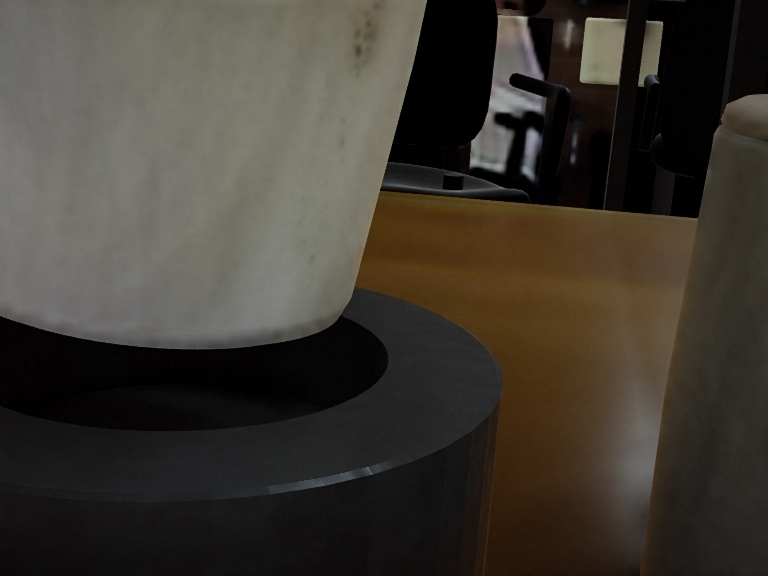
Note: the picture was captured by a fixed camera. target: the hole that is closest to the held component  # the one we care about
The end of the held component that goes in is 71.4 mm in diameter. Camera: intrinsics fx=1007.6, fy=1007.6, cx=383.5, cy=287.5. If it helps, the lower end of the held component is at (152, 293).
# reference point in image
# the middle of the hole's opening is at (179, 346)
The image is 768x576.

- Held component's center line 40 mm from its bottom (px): (175, 58)
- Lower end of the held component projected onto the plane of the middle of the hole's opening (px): (152, 347)
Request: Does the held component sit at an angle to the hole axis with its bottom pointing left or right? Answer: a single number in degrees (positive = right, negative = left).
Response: -5
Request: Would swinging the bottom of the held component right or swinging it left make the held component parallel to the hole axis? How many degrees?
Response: Right, 5 degrees
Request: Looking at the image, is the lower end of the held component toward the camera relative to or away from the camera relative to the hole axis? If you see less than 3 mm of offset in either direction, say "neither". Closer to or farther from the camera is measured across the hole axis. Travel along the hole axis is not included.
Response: neither
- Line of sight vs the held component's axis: 74 degrees
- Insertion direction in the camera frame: [-0.06, 0.96, 0.26]
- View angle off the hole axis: 71 degrees
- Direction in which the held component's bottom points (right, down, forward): [-0.15, 0.96, 0.24]
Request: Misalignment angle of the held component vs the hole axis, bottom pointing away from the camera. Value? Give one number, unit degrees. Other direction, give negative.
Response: 0
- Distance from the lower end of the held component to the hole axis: 4.6 mm
